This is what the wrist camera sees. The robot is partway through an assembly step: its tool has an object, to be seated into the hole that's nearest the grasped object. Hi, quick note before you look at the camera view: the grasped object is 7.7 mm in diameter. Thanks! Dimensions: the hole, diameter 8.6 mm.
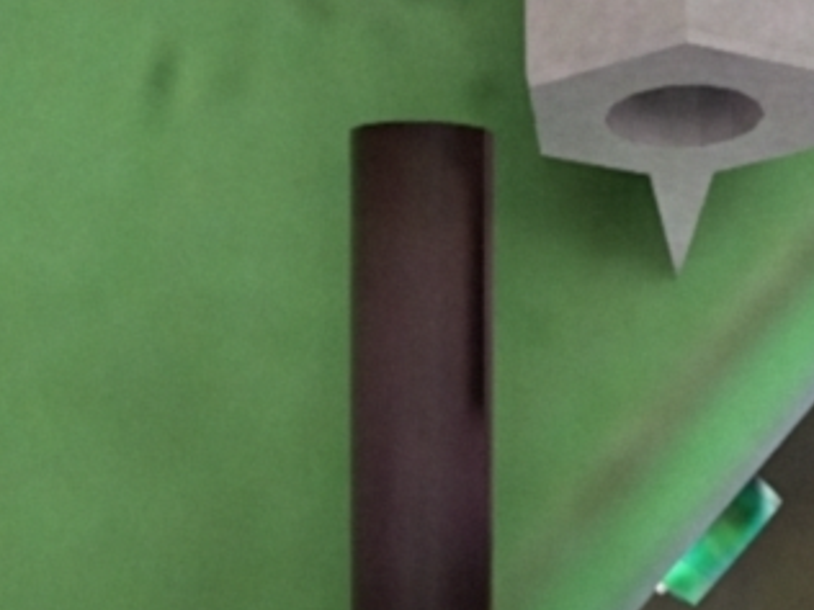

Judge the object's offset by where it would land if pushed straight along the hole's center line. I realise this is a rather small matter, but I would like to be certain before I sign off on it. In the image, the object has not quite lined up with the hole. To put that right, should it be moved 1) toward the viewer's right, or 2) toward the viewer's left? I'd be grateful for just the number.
1
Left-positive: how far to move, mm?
-13.9 mm
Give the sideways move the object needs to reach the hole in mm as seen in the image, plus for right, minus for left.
+13.9 mm
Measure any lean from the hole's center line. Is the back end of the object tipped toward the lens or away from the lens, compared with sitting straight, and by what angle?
Away from the lens, 12°
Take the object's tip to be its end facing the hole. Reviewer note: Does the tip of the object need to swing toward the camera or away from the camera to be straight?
The tip needs to swing 12° away from the camera.
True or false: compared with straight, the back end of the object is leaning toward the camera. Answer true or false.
false
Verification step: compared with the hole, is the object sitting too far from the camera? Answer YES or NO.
NO
